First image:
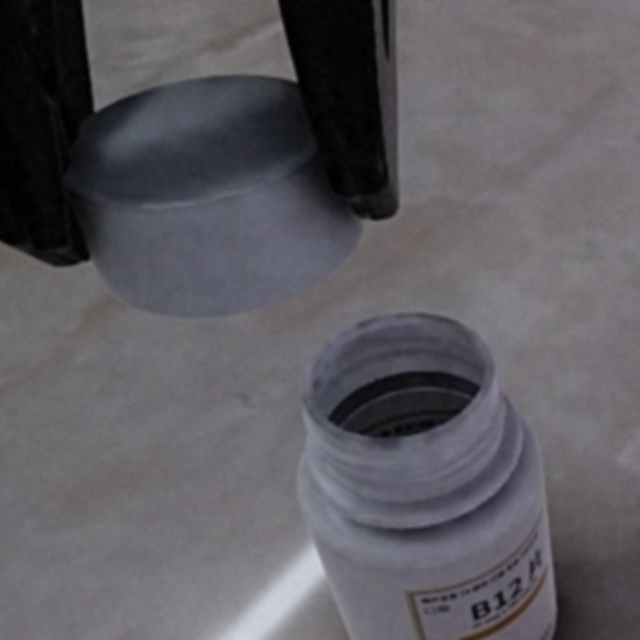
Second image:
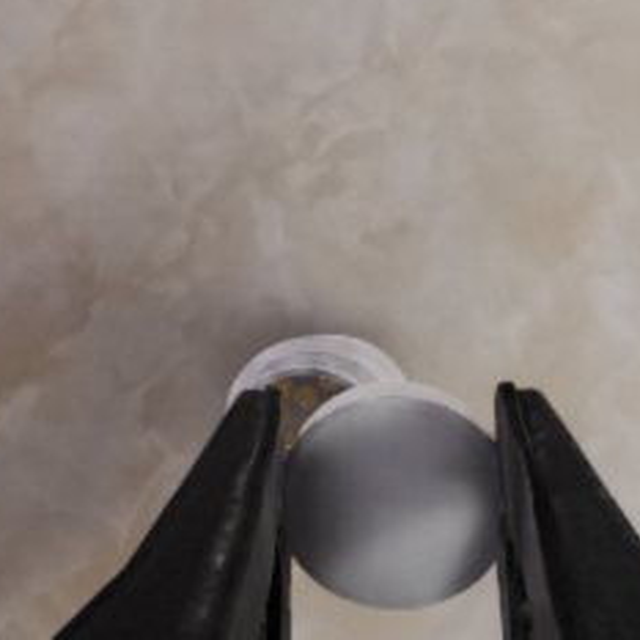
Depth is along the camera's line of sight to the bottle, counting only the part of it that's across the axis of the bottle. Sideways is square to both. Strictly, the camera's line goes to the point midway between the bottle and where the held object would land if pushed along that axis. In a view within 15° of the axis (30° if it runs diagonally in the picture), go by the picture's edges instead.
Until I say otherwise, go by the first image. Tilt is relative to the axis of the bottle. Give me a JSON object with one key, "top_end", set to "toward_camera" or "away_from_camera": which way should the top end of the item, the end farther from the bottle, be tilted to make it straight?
{"top_end": "toward_camera"}
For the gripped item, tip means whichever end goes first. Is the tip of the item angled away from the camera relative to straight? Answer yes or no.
no
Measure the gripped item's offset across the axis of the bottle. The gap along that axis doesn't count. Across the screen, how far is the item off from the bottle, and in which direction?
13.8 mm to the left
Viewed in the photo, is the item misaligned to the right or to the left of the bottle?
Left
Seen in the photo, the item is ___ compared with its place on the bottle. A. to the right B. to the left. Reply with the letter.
B
